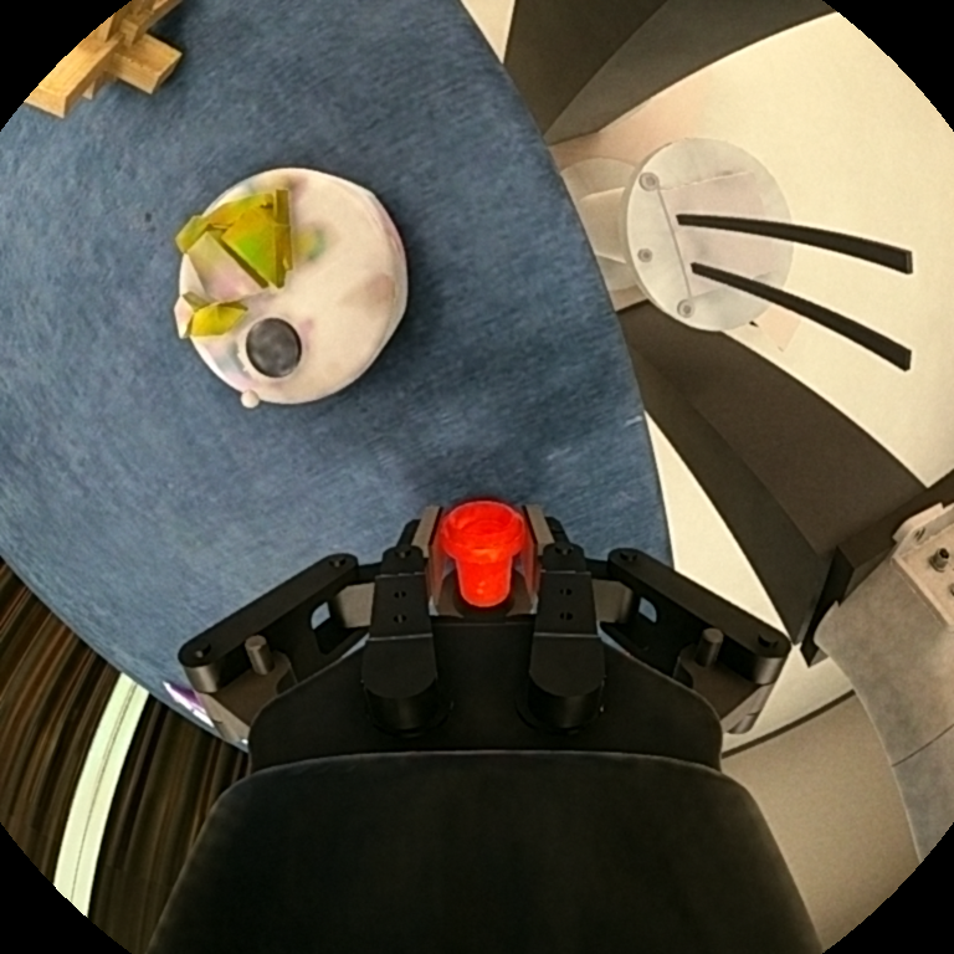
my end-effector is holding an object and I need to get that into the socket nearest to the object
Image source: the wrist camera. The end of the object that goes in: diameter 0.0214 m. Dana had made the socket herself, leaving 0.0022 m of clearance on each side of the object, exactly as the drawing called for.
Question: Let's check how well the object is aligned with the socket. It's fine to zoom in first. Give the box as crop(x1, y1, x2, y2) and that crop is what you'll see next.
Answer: crop(400, 460, 580, 640)
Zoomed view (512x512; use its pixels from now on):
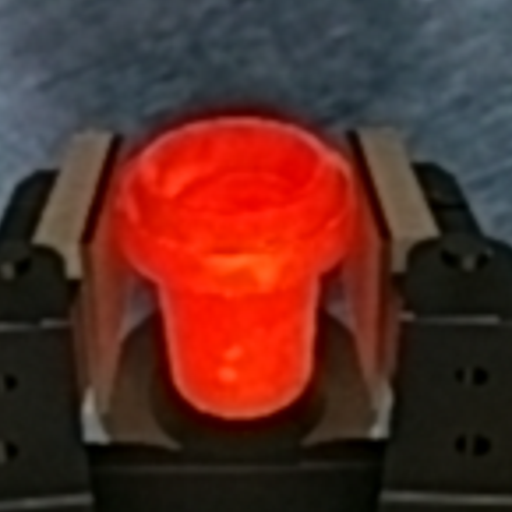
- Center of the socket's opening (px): [238, 389]
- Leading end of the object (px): [242, 378]
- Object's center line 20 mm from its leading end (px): [237, 264]
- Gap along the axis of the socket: 2 mm
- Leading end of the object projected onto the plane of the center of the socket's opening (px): [242, 387]
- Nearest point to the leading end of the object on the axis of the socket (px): [238, 380]
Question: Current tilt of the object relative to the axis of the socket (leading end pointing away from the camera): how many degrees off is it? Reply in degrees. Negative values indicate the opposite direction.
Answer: -11
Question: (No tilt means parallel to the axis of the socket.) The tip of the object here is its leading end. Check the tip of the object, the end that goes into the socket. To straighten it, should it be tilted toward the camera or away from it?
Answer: Away from it
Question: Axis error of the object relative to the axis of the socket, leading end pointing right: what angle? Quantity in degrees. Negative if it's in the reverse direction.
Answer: 0
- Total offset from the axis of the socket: 1 mm
